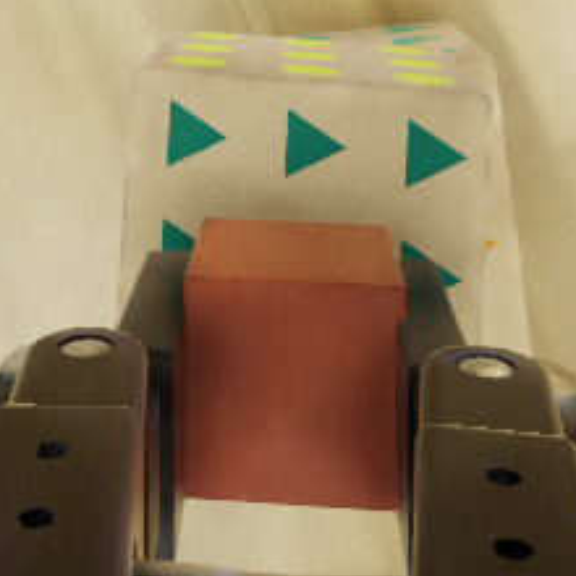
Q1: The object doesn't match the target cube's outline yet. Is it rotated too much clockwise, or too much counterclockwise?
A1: It's rotated too much counterclockwise.

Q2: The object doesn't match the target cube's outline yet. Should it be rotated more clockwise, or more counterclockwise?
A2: It should be rotated more clockwise.

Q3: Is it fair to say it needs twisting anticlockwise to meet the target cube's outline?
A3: No

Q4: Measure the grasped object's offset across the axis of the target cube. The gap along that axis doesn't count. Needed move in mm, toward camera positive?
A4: 2 mm

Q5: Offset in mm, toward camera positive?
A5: -2 mm

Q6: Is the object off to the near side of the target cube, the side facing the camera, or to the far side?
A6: far

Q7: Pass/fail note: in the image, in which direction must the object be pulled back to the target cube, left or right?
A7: Right

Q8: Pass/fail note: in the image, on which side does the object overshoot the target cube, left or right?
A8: Left
